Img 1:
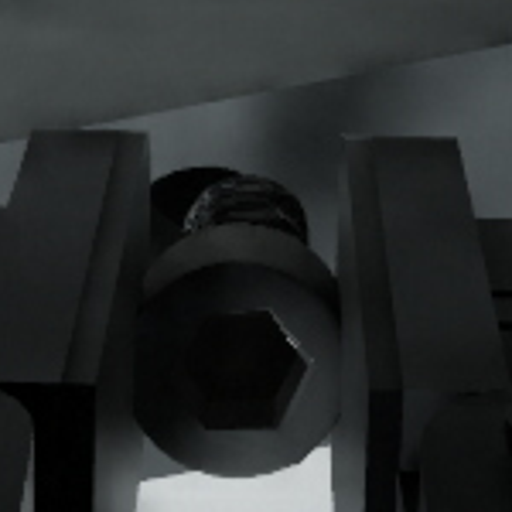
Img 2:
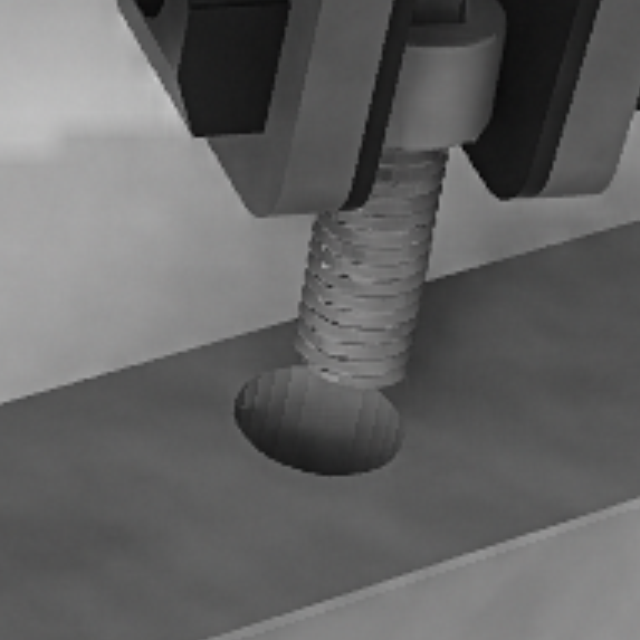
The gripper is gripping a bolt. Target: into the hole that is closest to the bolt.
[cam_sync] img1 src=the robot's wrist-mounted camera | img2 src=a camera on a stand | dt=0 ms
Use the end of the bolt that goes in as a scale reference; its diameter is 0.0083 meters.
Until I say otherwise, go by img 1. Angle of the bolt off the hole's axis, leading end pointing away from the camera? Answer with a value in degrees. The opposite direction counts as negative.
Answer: 6

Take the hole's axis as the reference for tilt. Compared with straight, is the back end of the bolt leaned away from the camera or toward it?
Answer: Toward the camera

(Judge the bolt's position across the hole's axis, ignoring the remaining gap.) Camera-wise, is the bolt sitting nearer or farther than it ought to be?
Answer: nearer
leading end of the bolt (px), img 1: (246, 233)
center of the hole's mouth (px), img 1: (206, 248)
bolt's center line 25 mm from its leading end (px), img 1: (237, 352)
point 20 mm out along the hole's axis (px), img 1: (188, 374)
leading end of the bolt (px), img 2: (351, 356)
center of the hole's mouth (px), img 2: (319, 420)
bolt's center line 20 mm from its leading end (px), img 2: (394, 106)
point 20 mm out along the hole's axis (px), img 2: (369, 190)
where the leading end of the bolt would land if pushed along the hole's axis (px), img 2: (343, 394)
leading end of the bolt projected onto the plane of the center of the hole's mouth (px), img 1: (248, 215)
